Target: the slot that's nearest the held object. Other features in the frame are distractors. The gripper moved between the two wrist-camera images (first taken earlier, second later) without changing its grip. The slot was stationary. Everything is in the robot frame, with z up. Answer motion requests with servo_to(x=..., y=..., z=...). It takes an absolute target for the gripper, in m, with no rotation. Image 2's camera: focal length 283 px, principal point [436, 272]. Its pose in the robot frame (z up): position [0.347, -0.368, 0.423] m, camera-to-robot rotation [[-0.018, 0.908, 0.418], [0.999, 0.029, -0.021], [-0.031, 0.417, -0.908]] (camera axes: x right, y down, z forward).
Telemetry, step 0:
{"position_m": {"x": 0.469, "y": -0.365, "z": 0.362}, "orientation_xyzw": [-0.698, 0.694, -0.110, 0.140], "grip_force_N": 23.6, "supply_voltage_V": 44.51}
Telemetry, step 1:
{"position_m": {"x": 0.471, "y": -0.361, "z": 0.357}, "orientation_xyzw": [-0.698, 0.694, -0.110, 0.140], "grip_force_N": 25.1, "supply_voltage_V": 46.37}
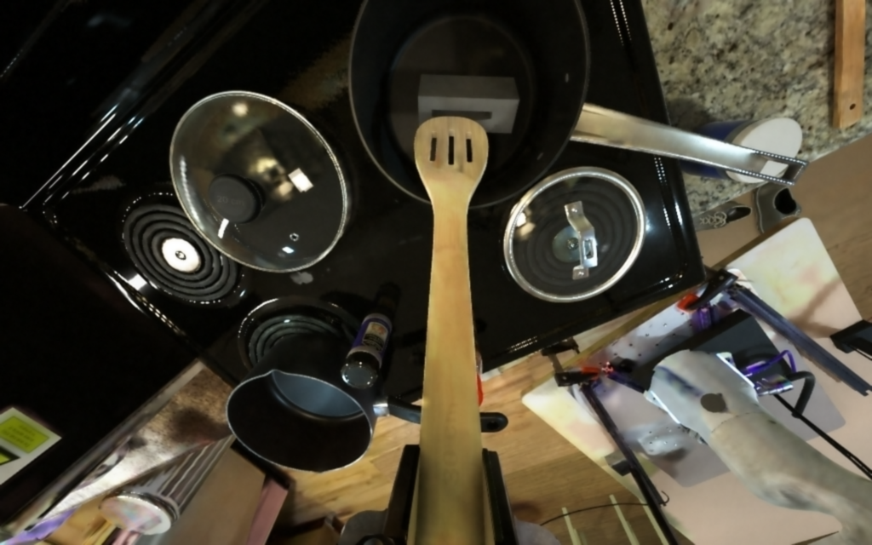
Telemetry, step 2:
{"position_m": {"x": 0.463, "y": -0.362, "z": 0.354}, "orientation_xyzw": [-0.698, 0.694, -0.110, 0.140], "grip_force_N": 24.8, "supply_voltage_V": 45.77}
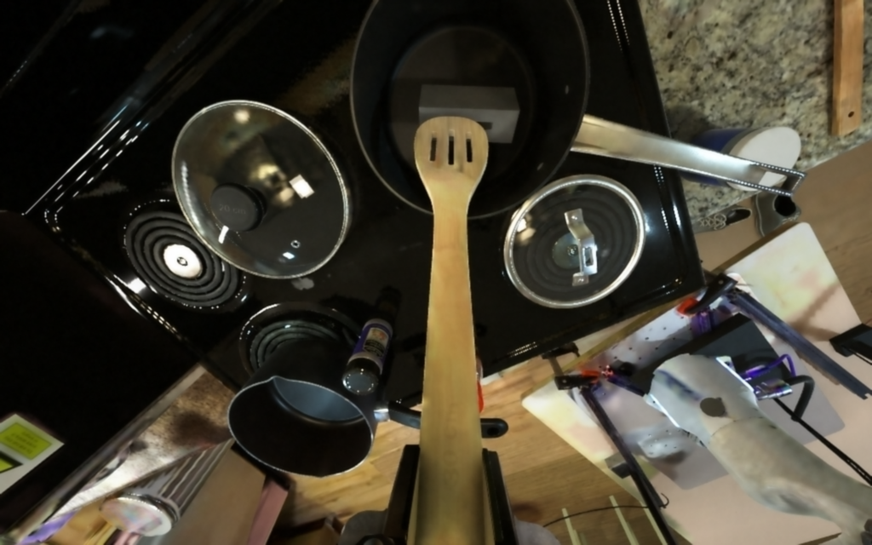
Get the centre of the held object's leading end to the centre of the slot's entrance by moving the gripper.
servo_to(x=0.468, y=-0.352, z=0.343)

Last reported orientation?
[-0.698, 0.694, -0.110, 0.140]

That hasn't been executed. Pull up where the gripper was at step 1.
{"x": 0.471, "y": -0.361, "z": 0.357}

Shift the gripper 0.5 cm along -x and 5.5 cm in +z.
servo_to(x=0.458, y=-0.362, z=0.409)
